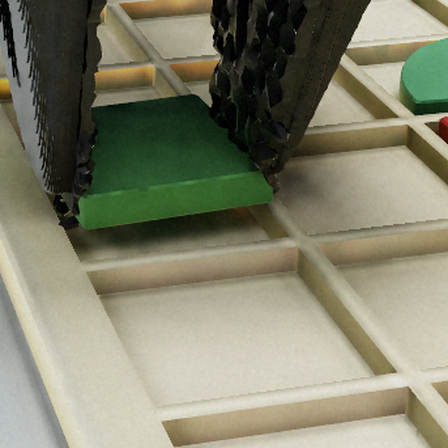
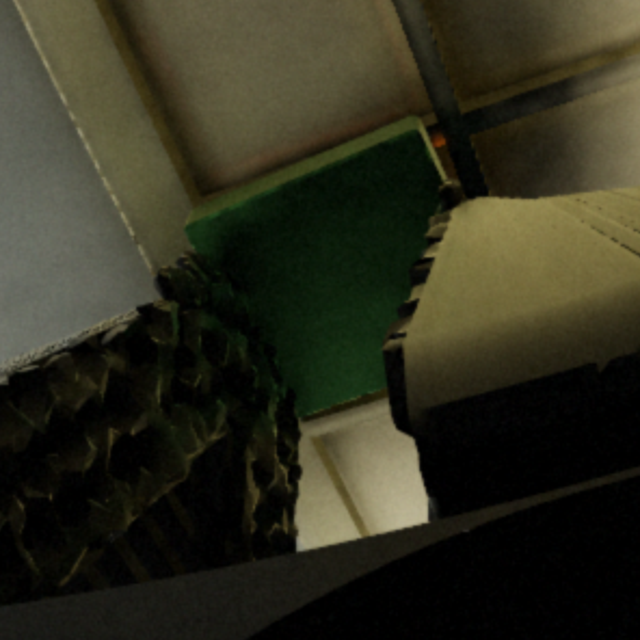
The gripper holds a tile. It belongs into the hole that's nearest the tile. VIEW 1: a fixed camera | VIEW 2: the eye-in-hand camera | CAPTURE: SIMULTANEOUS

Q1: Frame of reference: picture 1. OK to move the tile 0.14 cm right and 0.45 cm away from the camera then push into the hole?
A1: Not yet. That move goes the wrong way. Roll the tile 4° clockwise, as seen from its tail end. Shift the tile 0.14 cm right and 0.45 cm towards the camera. Then push it straight in.
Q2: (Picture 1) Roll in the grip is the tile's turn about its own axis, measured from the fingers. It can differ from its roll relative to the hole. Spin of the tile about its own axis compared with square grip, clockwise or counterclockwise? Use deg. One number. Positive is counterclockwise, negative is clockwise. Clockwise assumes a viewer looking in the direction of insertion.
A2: +5
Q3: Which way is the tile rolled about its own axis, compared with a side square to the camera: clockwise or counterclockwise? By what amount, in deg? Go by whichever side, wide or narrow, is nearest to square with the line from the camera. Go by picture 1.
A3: Counterclockwise, 22°
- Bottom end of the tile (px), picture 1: (144, 173)
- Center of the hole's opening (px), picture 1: (153, 198)
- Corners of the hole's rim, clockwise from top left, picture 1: (28, 162), (216, 143), (292, 237), (79, 262)
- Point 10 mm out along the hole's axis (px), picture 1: (156, 129)
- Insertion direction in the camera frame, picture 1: [0.01, 0.93, 0.38]
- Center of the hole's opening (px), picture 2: (368, 295)
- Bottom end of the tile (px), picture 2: (353, 265)
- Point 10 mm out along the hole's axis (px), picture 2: (366, 344)
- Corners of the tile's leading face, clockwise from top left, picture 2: (189, 209), (417, 112), (510, 319), (299, 396)
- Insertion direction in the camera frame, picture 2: [0.04, -0.47, 0.88]
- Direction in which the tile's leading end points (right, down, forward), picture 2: [0.05, -0.46, 0.88]
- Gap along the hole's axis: 0.14 cm
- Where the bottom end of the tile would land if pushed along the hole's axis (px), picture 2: (353, 259)
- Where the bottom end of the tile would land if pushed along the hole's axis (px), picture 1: (144, 182)
